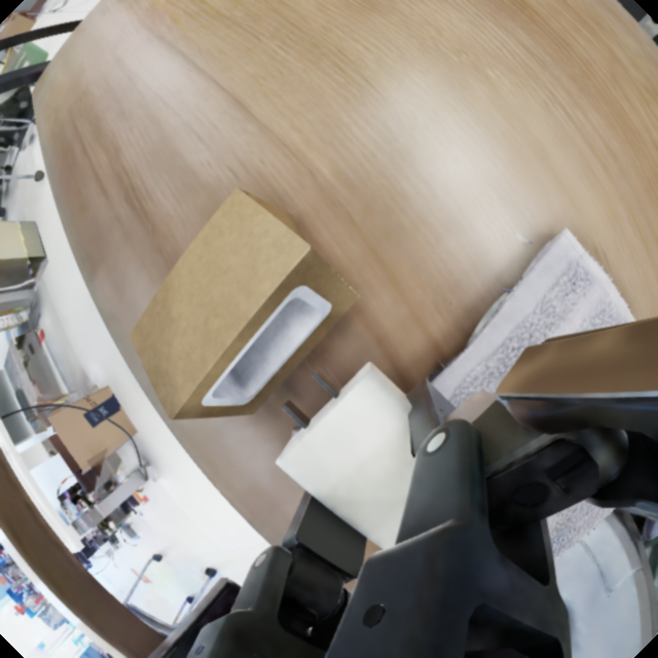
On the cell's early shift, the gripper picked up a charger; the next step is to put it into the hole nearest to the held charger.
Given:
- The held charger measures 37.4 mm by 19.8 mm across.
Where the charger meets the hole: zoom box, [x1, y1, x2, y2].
[60, 160, 440, 540]
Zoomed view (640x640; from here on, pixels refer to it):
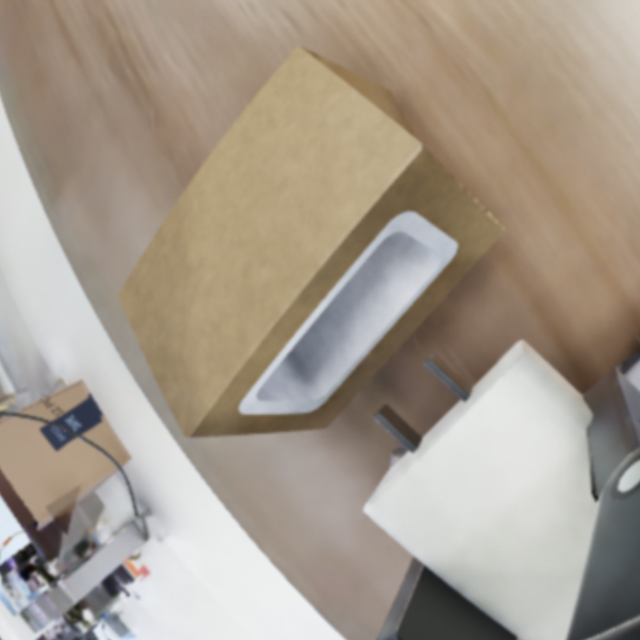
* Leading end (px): [404, 384]
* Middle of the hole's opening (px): [350, 327]
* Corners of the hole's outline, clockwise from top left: [394, 226], [446, 258], [320, 401], [249, 401]
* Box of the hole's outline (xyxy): [249, 226, 446, 401]
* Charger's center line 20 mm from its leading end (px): [490, 465]
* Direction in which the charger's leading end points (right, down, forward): [-0.72, -0.69, 0.07]
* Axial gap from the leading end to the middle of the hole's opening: 13.7 mm
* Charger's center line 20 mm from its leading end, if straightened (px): [484, 474]
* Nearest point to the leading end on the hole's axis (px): [398, 384]
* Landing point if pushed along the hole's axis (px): [356, 328]
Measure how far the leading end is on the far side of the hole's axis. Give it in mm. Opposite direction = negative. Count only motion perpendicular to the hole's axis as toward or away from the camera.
1.7
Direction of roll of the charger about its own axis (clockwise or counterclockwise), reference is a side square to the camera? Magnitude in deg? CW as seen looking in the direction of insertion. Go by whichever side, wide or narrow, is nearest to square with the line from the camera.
Counterclockwise, 17 degrees
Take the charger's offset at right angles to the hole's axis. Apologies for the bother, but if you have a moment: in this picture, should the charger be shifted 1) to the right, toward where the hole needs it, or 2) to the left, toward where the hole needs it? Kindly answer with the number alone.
2
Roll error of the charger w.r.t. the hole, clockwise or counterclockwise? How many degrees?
Clockwise, 2 degrees
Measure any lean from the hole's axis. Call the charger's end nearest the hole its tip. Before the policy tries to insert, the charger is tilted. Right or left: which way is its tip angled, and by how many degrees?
Left, 6 degrees
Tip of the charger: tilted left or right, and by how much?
Left by 6°
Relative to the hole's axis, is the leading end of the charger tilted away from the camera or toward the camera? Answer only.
Toward
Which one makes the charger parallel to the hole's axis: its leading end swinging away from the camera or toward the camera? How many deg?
Away, 18 degrees
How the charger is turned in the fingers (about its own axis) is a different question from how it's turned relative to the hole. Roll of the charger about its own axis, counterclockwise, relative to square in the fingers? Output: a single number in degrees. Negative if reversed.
-9
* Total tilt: 19 degrees
